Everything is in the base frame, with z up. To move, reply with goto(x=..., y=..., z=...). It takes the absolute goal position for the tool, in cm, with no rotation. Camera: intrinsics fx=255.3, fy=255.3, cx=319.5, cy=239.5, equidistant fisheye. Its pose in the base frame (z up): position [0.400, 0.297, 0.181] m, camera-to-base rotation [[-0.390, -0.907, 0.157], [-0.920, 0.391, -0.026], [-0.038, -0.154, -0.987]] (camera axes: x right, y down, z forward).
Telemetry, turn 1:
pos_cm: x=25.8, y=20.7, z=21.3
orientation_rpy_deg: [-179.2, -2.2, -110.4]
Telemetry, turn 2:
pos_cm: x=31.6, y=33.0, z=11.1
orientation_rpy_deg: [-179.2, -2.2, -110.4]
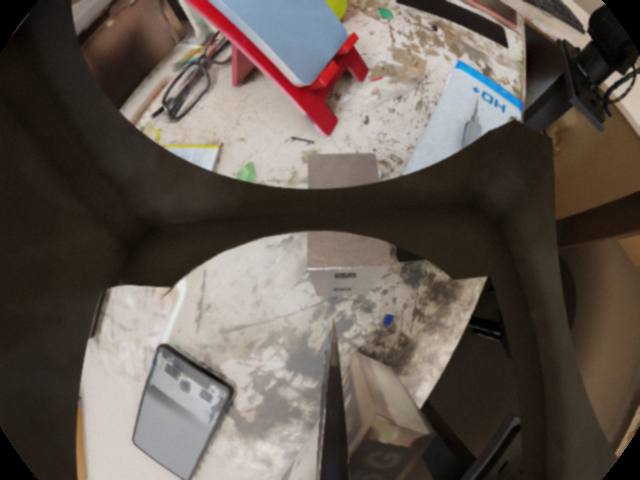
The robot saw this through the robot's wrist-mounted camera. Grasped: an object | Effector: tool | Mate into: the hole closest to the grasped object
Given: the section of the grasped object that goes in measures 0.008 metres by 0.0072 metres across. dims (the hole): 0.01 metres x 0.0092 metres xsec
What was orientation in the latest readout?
[-179.2, -2.2, -110.4]
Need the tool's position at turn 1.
x=25.8, y=20.7, z=21.3
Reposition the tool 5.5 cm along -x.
goto(x=26.1, y=33.0, z=11.1)
